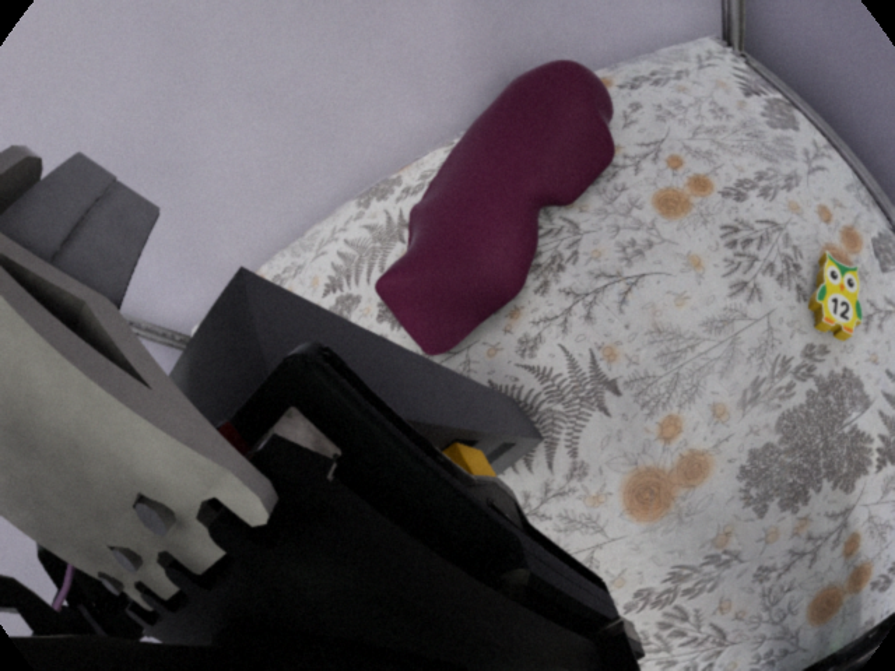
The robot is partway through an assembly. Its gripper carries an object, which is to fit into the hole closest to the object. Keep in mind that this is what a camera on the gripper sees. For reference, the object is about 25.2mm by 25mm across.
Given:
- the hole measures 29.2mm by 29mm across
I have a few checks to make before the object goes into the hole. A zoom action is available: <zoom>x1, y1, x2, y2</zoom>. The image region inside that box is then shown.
<zoom>360, 390, 520, 550</zoom>
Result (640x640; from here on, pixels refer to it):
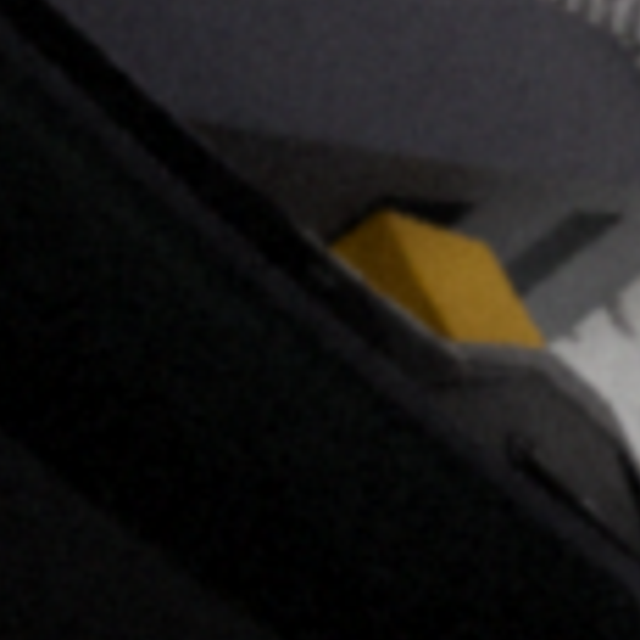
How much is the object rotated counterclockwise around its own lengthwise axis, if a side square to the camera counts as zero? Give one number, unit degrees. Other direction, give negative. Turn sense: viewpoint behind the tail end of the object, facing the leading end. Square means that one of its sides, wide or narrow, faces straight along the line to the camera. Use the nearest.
24
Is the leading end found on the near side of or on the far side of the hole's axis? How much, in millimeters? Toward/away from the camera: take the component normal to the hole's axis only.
Unclear from this view: somewhere between 11.0 mm to the near side and 1.0 mm to the far side. A closer look or another angle would help.
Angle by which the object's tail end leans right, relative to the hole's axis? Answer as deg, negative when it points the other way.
-4
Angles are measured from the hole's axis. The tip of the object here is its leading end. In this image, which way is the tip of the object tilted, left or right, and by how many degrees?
Right, 4 degrees
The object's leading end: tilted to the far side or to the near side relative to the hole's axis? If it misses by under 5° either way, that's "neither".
Far side
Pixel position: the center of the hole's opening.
[345, 269]
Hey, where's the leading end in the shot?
[355, 284]
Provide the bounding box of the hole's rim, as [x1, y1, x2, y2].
[198, 194, 479, 339]
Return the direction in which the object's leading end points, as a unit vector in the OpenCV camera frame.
[-0.42, -0.64, 0.64]
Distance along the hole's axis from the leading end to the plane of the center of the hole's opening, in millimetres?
3.8 mm
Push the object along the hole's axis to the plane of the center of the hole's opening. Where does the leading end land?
[339, 258]
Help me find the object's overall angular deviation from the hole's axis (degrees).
10°
